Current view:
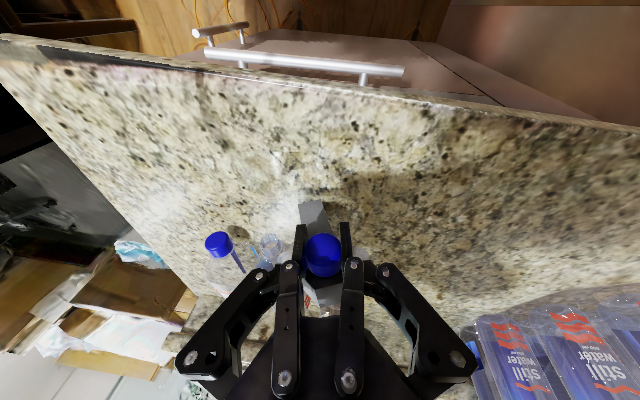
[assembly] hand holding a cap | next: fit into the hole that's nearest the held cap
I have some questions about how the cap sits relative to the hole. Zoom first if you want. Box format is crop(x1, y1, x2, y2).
crop(280, 220, 380, 320)
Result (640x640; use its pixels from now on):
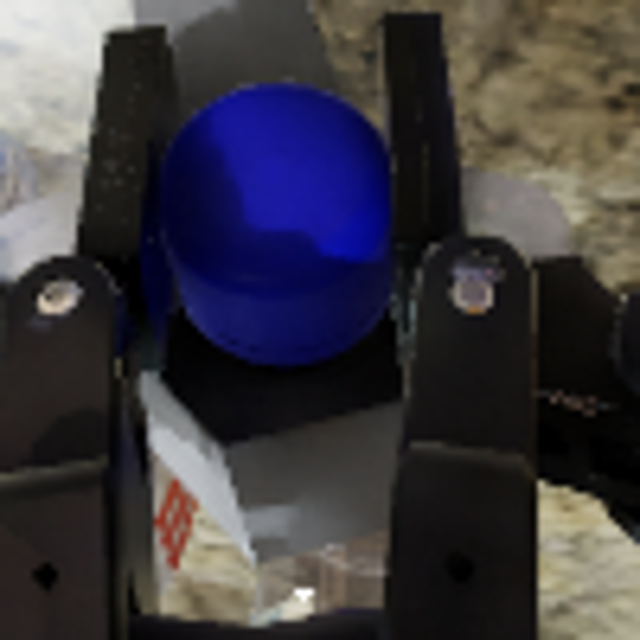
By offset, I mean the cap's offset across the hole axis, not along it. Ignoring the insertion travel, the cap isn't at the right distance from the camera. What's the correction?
Move it farther from the camera.
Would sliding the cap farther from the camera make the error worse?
No
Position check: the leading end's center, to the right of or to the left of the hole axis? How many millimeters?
0 mm
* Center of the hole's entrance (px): (286, 254)
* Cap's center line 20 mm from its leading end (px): (272, 172)
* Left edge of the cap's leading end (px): (176, 278)
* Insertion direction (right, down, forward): [0.11, 0.73, 0.68]
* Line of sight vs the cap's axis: 29.2°
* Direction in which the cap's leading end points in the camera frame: [0.11, 0.71, 0.70]
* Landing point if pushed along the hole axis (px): (289, 264)
